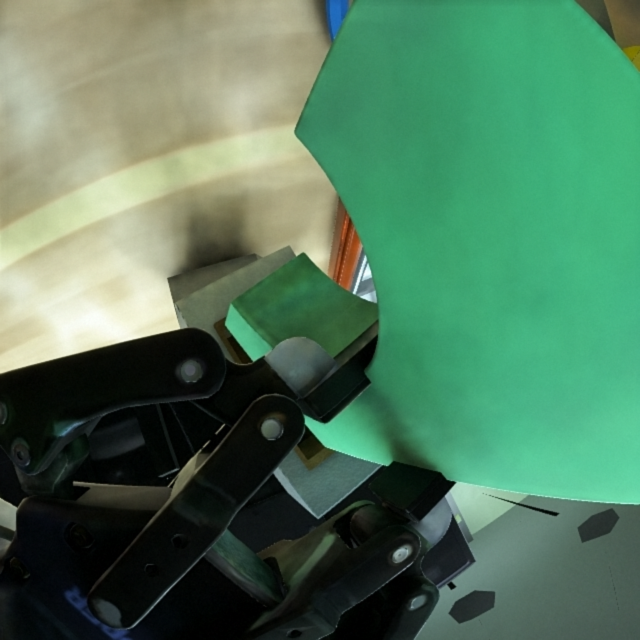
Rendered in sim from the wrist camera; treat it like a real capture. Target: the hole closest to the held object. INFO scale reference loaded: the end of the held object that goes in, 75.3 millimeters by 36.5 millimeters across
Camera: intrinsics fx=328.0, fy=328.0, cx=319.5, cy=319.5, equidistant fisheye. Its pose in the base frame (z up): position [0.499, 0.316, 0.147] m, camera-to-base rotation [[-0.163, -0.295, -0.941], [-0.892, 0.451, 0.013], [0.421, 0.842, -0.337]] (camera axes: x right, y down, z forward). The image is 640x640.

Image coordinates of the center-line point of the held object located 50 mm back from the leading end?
(346, 346)

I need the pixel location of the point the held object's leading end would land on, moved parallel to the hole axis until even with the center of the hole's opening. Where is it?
(295, 367)

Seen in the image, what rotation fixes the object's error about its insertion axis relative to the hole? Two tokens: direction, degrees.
clockwise 6

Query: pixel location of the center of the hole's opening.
(296, 376)

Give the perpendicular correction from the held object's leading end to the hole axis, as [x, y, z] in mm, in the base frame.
[-0.4, 1.8, 4.7]

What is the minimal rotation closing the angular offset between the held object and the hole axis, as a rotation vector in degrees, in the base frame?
[0, 0, -1]

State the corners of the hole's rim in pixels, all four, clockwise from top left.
(222, 330), (286, 294), (364, 416), (307, 461)

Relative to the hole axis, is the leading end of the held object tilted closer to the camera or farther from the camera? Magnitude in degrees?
Farther, 1°

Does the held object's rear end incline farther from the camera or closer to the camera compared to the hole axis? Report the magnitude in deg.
Closer, 1°

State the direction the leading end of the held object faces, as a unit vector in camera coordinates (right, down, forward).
[-0.34, 0.24, 0.91]

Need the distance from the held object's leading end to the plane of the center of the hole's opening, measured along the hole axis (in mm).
12.7 mm

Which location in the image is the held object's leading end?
(302, 364)

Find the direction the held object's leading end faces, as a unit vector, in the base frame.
[-0.87, 0.42, -0.25]

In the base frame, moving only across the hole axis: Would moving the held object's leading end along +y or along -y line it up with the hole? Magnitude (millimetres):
+y, 1.8 mm
